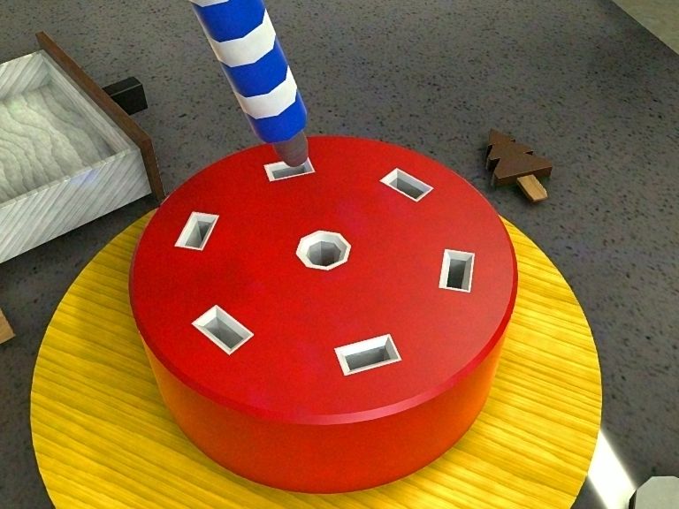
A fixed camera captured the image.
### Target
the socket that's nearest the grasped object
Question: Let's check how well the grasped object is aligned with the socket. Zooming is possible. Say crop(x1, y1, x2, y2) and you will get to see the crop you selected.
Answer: crop(180, 60, 490, 370)
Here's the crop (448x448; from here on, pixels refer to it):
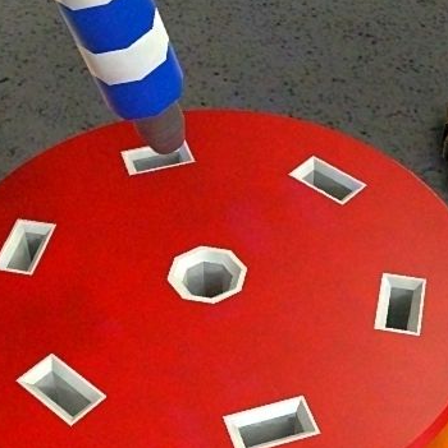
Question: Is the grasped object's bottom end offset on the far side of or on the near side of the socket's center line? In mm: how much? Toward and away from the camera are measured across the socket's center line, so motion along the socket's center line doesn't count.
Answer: 2.5 mm to the far side
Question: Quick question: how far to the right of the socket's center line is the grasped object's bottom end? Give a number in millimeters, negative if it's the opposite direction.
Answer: -5.6
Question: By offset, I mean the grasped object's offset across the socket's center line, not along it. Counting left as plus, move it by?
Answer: -5.6 mm
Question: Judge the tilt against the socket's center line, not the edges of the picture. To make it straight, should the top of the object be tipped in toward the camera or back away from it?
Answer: It should be tipped 4 degrees back away from the camera.
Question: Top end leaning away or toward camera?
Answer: toward
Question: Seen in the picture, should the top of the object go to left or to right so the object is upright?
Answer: right
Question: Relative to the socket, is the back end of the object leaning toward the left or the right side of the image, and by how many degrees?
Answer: Toward the left side, 15 degrees
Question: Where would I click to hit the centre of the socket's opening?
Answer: [207, 273]
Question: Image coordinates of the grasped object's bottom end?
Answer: [168, 142]
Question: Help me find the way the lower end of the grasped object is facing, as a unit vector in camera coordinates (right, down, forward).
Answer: [0.27, 0.59, 0.76]
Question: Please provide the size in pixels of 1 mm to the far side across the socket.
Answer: 3.9
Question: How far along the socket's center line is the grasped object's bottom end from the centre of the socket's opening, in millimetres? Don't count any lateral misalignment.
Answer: 29.5 mm
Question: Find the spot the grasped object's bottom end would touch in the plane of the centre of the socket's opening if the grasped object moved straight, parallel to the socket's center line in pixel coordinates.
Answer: [176, 265]
